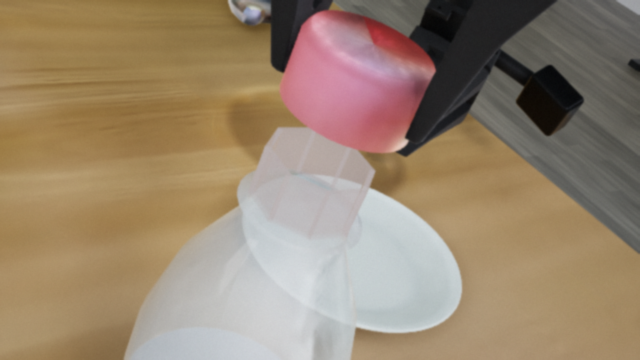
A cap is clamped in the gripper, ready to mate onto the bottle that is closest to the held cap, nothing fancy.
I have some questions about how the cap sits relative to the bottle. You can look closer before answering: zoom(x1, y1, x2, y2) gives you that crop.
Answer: zoom(240, 0, 490, 250)
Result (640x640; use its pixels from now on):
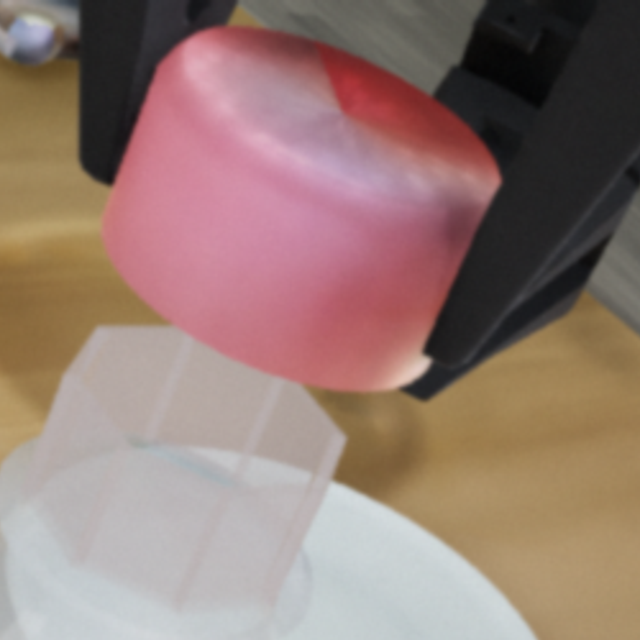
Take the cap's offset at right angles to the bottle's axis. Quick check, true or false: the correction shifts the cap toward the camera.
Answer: True
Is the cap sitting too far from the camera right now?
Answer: Yes
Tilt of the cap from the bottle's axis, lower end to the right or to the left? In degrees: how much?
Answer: 1° left
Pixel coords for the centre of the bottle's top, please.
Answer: (207, 406)
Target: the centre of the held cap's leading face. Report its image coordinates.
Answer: (269, 280)
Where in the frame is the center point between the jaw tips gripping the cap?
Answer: (285, 251)
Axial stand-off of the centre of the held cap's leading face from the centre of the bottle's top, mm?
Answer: 11.7 mm
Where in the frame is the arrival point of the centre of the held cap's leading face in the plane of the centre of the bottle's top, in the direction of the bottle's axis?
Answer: (225, 386)
